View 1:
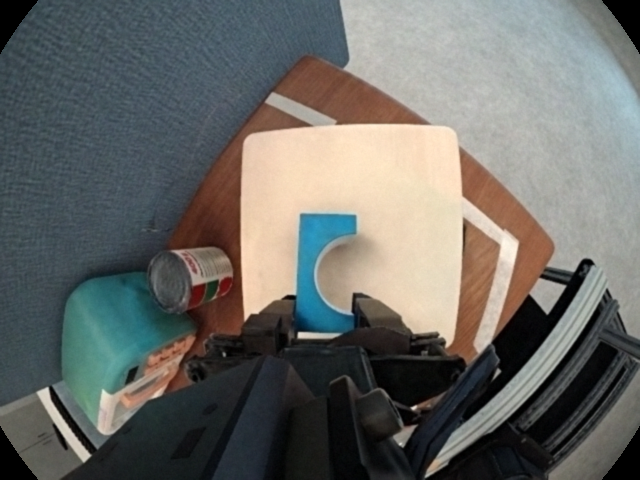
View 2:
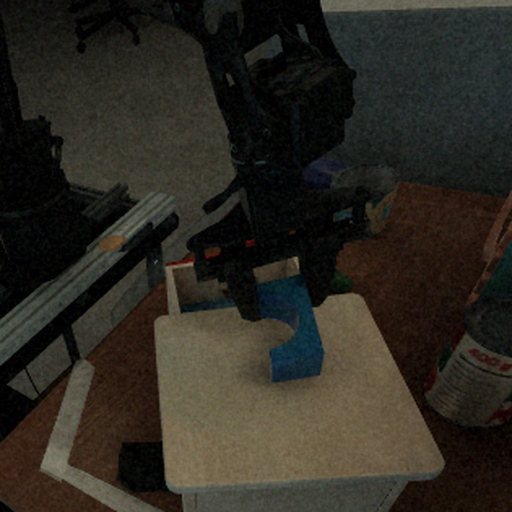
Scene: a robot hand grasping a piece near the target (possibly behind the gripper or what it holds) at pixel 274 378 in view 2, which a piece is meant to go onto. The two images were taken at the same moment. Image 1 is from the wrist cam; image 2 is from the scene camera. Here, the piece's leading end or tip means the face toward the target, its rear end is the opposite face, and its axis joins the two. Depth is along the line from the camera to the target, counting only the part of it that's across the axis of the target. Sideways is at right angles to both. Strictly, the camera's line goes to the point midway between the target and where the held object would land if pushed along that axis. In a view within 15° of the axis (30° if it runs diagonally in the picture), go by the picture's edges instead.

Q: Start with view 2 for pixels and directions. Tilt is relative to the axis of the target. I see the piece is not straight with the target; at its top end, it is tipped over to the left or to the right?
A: It is tipped to the left.
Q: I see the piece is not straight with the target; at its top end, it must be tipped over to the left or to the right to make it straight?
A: It must be tipped to the right.
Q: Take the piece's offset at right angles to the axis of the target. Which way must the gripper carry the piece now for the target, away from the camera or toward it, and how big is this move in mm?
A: Toward the camera, 24.9 mm.
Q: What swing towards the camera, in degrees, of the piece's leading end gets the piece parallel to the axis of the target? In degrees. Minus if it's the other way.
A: 15
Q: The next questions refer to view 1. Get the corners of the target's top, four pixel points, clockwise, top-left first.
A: (243, 134), (456, 126), (452, 349), (243, 337)
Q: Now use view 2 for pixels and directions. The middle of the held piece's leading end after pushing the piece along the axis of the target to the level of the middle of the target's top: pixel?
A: (284, 352)
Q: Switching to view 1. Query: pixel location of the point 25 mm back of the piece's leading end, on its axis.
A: (326, 272)
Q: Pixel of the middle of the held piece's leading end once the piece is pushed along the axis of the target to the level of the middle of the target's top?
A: (329, 272)
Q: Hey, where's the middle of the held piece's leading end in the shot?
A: (327, 275)
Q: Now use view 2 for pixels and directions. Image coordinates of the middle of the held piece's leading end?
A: (286, 340)
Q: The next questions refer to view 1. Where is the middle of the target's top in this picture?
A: (347, 237)
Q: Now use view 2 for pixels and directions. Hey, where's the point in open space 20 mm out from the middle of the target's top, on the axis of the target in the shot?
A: (278, 358)
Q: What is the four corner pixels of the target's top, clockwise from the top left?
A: (153, 315), (362, 290), (450, 471), (166, 487)
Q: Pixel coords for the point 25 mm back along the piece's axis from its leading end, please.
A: (287, 319)
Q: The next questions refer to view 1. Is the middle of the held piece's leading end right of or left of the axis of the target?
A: Left
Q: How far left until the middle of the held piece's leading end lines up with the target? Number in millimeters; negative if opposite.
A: -11.2
